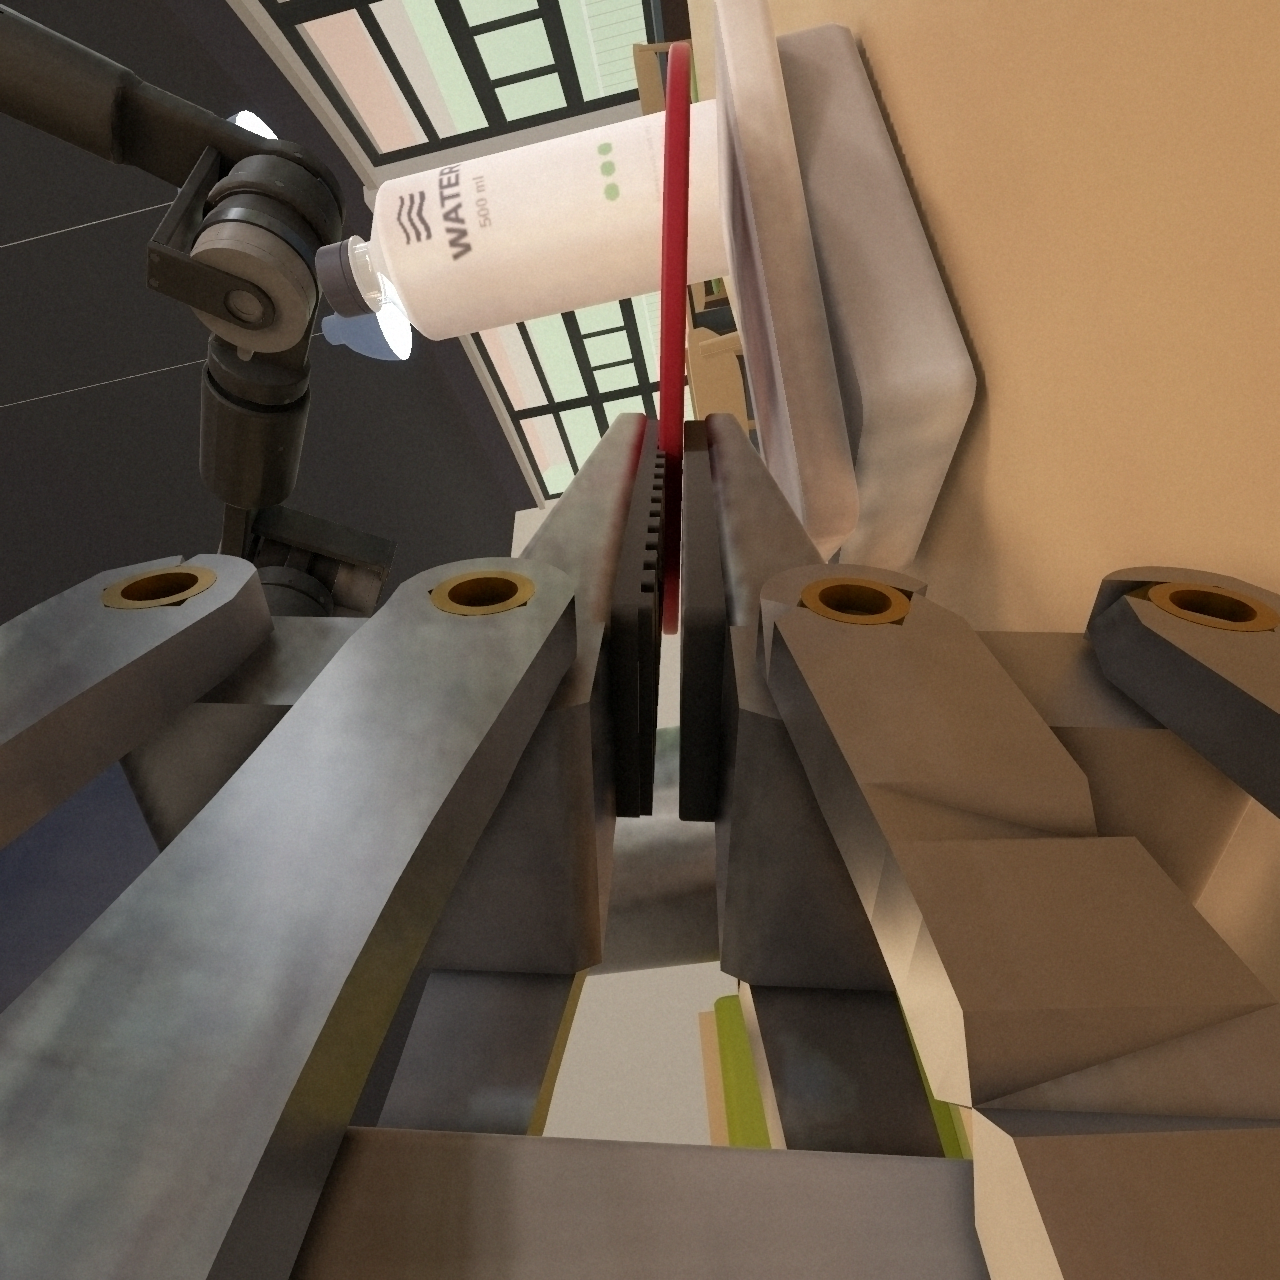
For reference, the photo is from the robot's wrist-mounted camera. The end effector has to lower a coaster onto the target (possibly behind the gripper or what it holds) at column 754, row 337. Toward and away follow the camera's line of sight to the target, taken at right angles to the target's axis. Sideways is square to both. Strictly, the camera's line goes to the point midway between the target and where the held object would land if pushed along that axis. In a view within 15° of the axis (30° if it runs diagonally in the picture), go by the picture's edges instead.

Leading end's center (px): (683,376)
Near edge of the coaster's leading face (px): (684,382)
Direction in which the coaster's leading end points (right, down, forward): [1.00, 0.02, -0.05]
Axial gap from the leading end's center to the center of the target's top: 15 mm
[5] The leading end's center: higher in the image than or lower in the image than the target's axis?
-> Lower
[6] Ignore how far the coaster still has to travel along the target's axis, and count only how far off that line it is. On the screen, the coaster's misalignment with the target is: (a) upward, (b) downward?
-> (b) downward
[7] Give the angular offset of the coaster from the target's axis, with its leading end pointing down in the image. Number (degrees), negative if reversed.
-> 11.4
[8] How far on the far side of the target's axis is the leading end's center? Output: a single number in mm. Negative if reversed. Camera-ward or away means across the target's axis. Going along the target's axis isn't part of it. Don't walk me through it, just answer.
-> -20
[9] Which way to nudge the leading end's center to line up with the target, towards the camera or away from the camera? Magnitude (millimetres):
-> 20 mm away
